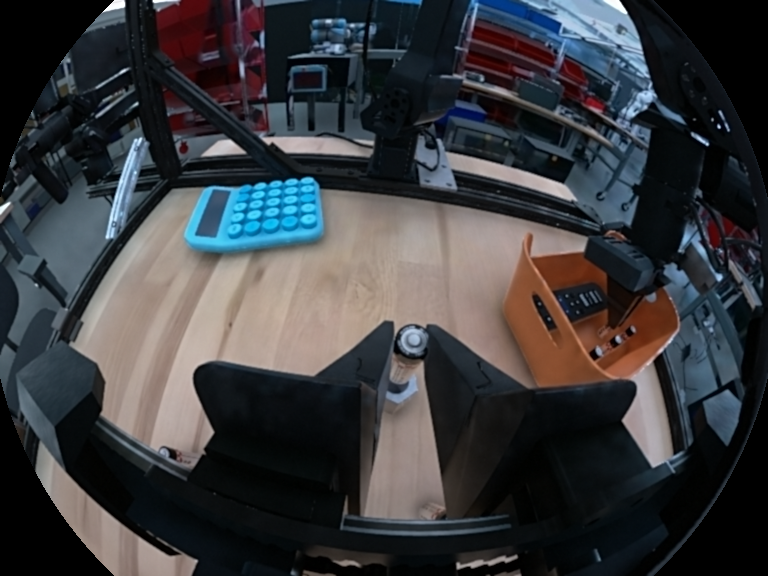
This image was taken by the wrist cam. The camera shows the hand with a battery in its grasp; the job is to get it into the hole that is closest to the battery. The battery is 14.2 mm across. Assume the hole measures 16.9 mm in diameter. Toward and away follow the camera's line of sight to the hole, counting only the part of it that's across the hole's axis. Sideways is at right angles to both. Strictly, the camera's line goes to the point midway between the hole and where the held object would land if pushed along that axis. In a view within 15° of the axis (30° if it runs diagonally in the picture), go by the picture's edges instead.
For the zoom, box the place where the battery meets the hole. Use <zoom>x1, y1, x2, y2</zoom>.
<zoom>320, 310, 450, 440</zoom>
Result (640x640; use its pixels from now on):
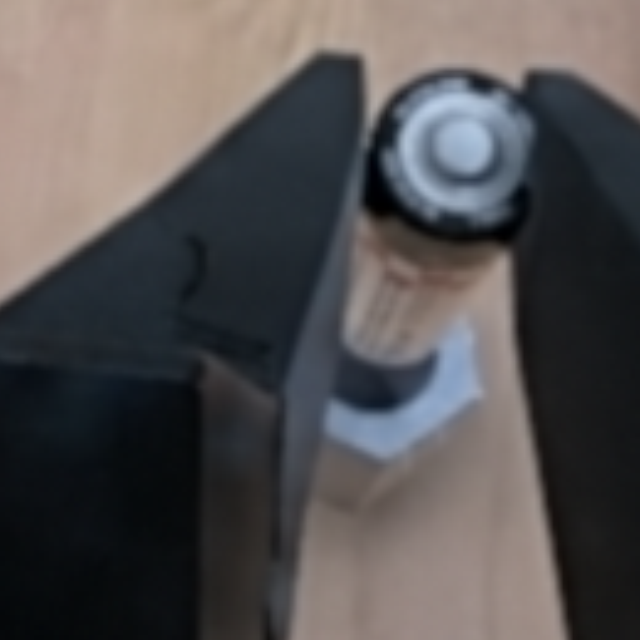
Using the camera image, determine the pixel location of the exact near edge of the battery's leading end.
(365, 359)
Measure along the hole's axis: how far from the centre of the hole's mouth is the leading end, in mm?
24.8 mm
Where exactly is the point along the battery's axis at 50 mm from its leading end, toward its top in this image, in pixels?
(464, 146)
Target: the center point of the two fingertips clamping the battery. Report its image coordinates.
(451, 130)
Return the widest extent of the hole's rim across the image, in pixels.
133 px
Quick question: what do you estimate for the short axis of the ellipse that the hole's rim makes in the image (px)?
123 px
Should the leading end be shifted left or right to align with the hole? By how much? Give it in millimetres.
Right, 0.4 mm
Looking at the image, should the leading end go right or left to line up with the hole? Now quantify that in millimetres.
Right, 0.4 mm
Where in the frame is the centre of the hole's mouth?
(373, 350)
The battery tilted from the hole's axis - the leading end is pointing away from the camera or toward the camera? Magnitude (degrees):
Away, 7 deg
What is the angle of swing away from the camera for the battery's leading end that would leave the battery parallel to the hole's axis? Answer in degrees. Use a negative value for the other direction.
-7
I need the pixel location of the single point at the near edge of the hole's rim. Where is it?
(345, 407)
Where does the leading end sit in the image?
(392, 302)
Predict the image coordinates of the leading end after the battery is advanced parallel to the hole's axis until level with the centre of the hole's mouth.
(361, 368)
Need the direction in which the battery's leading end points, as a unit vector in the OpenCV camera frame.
[-0.05, 0.52, 0.85]
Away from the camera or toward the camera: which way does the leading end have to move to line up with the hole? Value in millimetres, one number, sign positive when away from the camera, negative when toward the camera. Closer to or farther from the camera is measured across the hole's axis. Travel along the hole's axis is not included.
2.9
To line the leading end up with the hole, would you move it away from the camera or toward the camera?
Away
